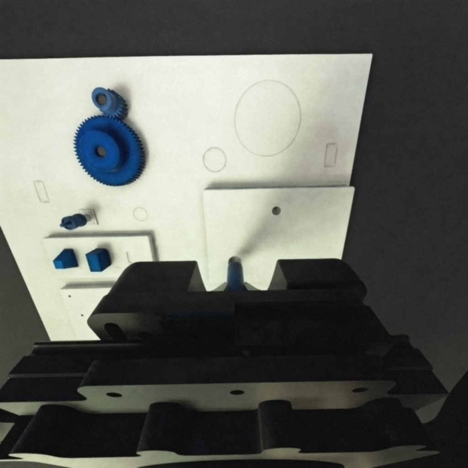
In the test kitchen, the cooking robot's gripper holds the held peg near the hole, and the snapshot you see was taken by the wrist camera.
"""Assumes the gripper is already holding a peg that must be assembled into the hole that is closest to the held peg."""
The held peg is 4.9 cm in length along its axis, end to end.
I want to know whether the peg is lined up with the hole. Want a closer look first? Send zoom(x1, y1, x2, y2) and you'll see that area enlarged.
zoom(180, 210, 280, 310)
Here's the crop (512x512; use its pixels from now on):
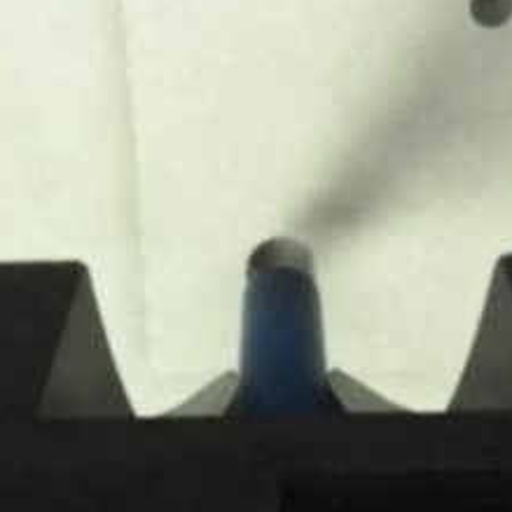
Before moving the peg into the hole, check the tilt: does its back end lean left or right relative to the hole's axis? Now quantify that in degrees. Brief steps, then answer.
Leading end at [281, 299]
30 mm back along its center line: [283, 388]
If it were straight, that would be at [284, 384]
The difference has a component of 1.0 px left
At about 5.8 px/mm, that's 1.0 / 5.8 = 0.2 mm
Its back end leans asin(0.2 / 30) = 0° that way
=> 0°
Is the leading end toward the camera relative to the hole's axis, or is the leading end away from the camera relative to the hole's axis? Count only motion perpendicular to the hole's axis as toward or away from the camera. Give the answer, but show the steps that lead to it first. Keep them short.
Leading end at [281, 299], hole at [280, 272]
Gap along the axis ≈ 15.2 mm
Pushed straight in, it lands at [280, 264]
Its miss has a component of 7.7 px toward the camera
Scale that way ≈ 4.11 px/mm
Offset = 7.7 / 4.11 = 1.9 mm
=> Toward
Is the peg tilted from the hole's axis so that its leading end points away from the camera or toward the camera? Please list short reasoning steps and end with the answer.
If it were straight, the peg would be seen about 29° from end-on
It's seen about 31° from end-on
Its back end leans 31 - 29 = 2° away from the camera, so its leading end points toward the camera
=> Toward
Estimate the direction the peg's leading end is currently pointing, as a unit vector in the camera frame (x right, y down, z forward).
[0.00, -0.34, 0.94]
